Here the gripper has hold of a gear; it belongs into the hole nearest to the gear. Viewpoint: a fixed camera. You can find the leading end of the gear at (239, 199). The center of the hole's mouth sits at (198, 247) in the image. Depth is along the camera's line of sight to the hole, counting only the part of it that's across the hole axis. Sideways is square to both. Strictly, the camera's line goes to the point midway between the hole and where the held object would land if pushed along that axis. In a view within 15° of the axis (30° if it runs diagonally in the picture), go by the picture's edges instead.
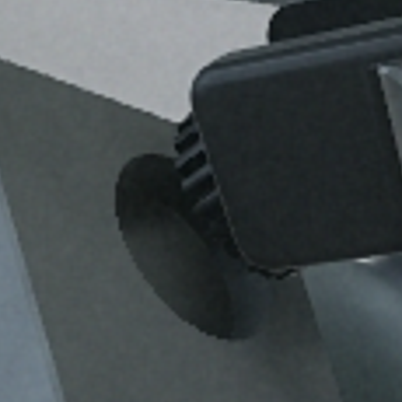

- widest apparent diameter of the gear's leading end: 192 px
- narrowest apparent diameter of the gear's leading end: 90 px
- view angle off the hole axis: 55°
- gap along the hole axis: 3 mm
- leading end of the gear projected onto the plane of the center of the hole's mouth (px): (223, 211)
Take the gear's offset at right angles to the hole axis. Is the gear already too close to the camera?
No
